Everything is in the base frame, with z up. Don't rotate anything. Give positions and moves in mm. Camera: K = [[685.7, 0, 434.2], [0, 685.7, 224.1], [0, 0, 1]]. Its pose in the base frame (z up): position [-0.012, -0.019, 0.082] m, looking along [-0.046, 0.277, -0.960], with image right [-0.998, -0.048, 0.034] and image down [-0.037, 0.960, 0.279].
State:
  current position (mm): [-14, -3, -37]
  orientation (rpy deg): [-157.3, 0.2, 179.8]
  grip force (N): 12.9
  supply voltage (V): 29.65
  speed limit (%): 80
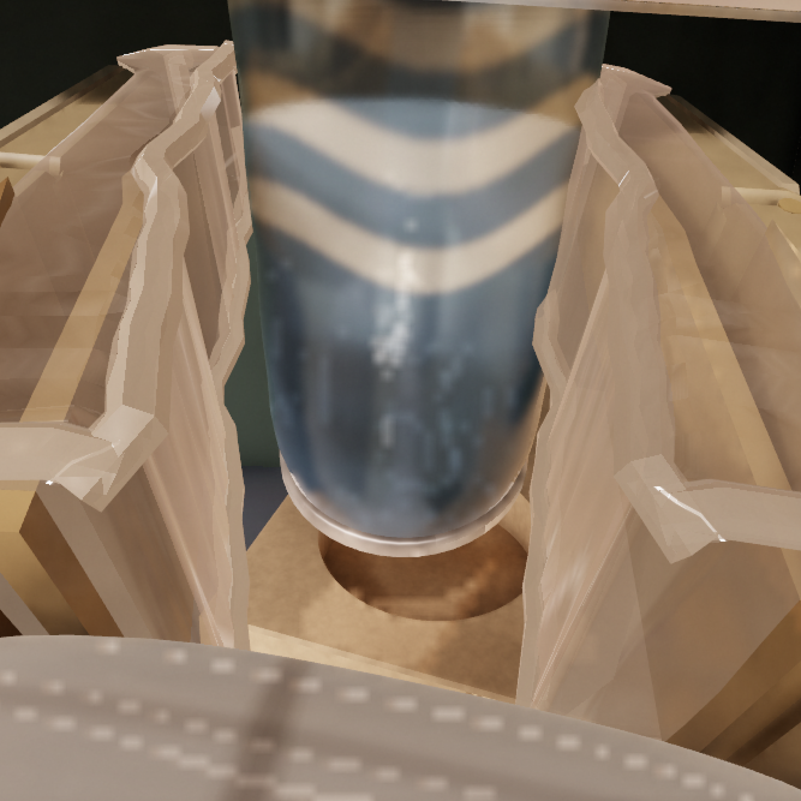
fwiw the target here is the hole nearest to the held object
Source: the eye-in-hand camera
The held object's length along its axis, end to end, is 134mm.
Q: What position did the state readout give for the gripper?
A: [-14, -3, -37]
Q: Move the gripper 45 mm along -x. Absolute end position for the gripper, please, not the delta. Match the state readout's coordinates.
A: [-59, -3, -37]
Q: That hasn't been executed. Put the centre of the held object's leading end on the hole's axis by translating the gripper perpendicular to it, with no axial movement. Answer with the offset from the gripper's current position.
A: [-8, 0, -16]
